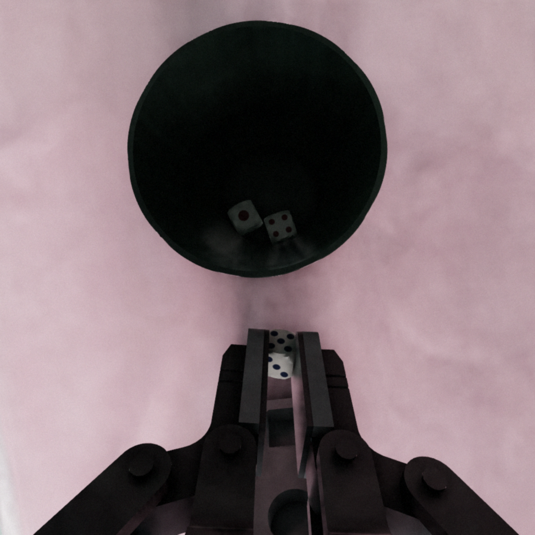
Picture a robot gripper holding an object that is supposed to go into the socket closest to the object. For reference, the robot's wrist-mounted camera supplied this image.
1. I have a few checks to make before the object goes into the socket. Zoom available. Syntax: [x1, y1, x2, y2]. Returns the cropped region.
[190, 270, 390, 470]
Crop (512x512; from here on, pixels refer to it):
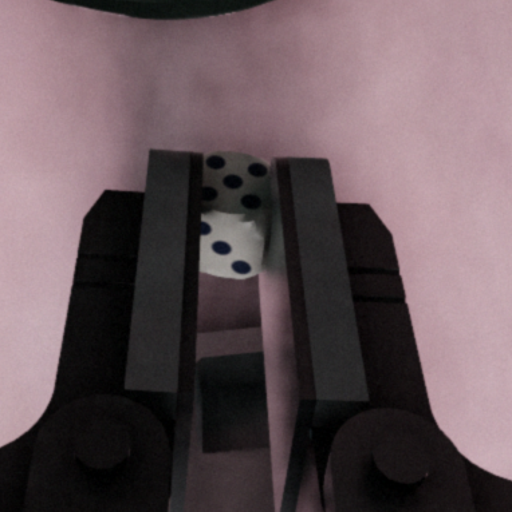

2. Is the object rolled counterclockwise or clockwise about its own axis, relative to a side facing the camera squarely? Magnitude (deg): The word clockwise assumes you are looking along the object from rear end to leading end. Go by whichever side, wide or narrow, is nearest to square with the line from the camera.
5° clockwise

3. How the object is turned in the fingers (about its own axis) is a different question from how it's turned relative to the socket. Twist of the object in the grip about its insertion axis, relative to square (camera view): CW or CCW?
CW

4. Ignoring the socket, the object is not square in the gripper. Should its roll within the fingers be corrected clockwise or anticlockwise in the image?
Anticlockwise

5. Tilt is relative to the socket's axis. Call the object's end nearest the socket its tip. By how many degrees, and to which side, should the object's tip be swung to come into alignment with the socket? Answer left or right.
11 degrees, right

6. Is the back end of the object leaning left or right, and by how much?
Right, 11°

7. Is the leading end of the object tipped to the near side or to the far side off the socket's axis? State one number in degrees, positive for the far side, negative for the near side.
5

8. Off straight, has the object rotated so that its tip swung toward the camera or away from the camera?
Away from the camera

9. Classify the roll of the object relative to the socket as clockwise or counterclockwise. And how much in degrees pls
12° clockwise

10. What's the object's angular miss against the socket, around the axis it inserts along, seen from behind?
12 degrees clockwise

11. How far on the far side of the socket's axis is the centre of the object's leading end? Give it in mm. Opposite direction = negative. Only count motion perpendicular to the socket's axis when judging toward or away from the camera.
-1.8

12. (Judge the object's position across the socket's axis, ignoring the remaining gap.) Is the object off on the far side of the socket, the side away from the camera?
No

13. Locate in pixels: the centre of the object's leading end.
(225, 244)

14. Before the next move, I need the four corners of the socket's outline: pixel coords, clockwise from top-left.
(195, 358), (303, 347), (315, 442), (196, 454)

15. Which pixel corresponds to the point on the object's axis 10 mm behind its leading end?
(231, 190)

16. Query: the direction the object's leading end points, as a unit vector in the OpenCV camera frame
[-0.06, 0.82, 0.57]

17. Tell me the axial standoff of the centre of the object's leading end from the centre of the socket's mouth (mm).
33.1

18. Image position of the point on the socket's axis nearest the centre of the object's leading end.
(225, 235)

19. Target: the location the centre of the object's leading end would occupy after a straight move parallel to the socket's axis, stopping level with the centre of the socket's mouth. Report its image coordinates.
(253, 408)

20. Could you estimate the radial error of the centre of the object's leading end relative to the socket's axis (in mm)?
1.8
